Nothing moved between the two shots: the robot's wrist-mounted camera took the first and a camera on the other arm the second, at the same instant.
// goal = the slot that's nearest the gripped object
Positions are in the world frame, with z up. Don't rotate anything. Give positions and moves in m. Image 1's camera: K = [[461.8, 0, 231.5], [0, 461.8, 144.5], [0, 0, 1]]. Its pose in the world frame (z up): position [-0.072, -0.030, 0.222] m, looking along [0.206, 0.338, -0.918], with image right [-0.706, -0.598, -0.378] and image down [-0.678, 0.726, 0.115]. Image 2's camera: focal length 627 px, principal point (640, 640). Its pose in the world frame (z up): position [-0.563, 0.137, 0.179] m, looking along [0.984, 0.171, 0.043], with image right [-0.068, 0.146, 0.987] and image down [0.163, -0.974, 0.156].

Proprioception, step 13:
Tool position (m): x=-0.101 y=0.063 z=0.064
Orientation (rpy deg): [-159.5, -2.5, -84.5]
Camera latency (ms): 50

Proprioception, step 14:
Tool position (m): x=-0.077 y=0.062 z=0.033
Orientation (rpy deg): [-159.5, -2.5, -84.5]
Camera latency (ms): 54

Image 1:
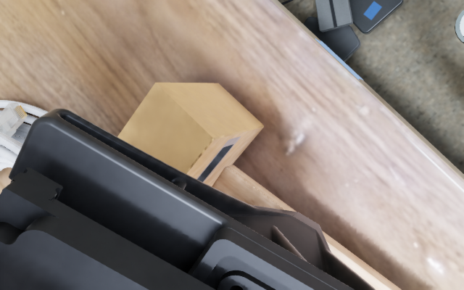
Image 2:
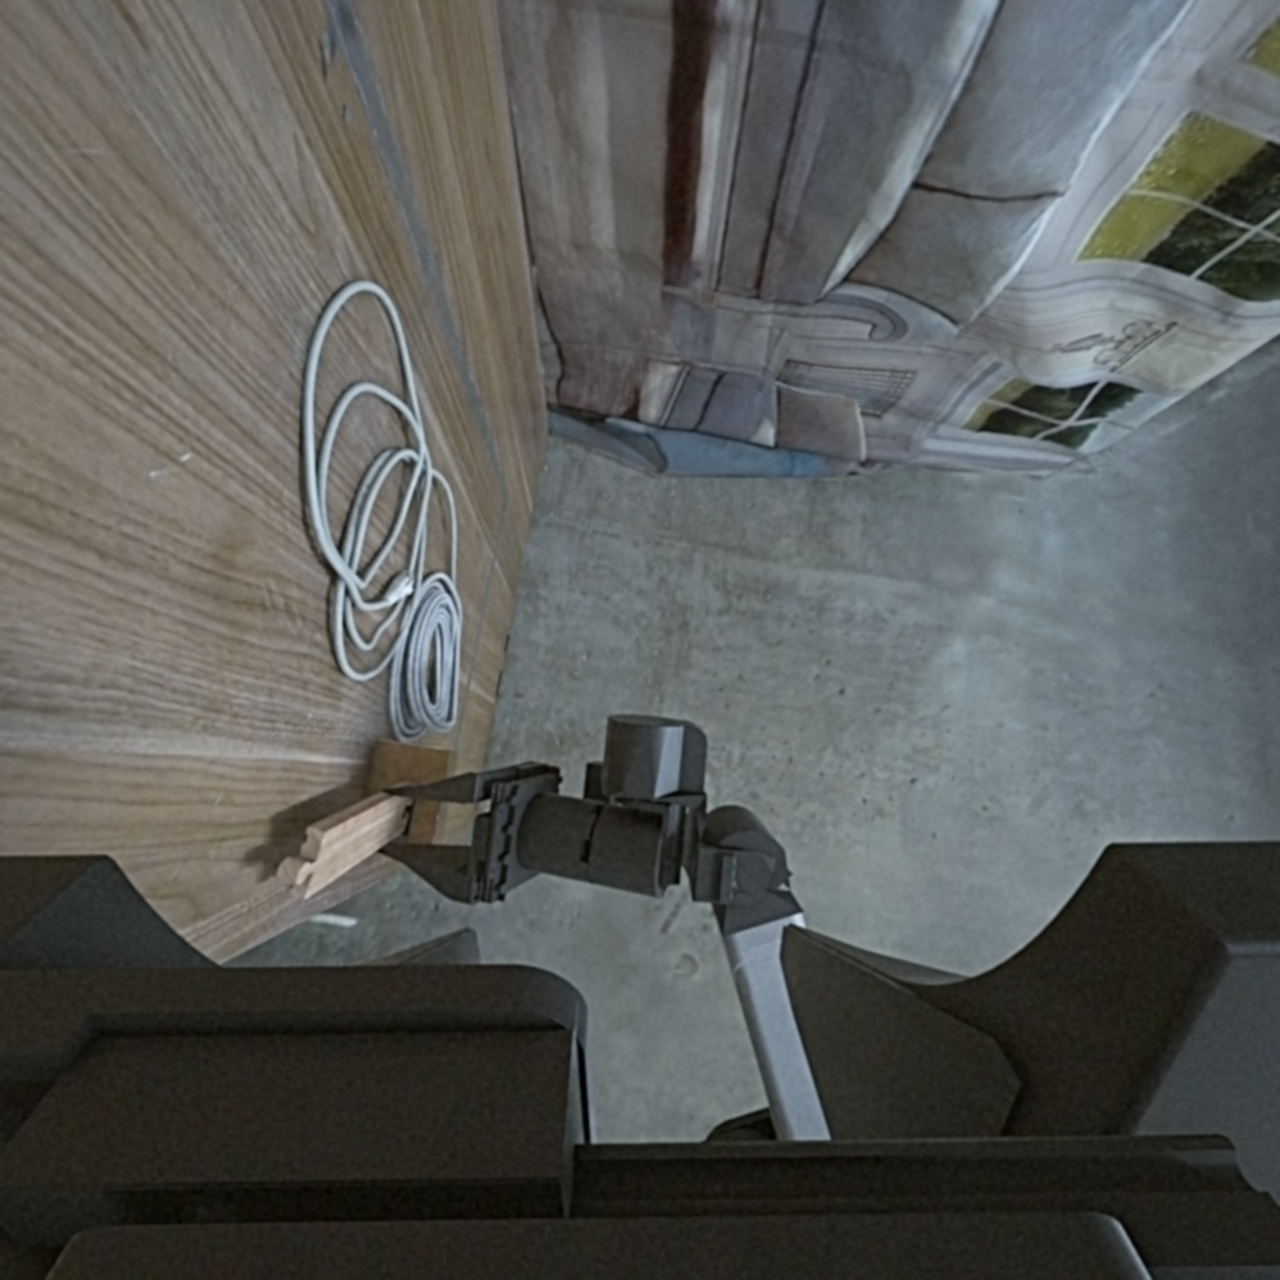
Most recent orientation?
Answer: [-159.5, -2.5, -84.5]
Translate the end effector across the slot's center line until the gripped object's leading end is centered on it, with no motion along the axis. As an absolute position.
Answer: x=-0.077 y=0.056 z=0.032
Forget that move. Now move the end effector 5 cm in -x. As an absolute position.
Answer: x=-0.127 y=0.062 z=0.033
